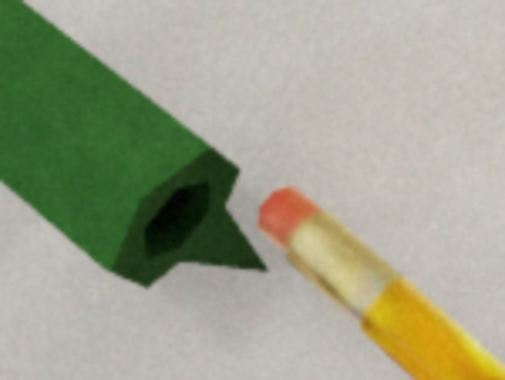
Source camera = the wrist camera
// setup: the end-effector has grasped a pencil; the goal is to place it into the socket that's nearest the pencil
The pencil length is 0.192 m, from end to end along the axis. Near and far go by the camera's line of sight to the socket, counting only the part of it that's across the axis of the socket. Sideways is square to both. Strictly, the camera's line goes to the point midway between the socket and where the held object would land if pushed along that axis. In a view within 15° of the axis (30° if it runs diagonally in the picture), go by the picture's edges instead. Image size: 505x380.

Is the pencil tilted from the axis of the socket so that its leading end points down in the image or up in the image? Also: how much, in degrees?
Up, 4°
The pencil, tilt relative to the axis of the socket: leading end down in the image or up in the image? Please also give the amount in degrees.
Up, 4°
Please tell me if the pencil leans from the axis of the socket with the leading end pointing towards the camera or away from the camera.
Towards
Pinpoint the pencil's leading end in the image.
(270, 201)
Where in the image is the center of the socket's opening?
(178, 219)
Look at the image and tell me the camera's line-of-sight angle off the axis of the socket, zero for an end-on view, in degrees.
63°
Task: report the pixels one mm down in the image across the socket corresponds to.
8.4
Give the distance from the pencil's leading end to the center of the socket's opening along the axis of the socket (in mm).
8.2 mm
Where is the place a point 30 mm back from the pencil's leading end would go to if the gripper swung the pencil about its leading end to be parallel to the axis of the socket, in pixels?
(461, 349)
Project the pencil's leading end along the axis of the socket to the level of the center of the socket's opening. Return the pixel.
(222, 164)
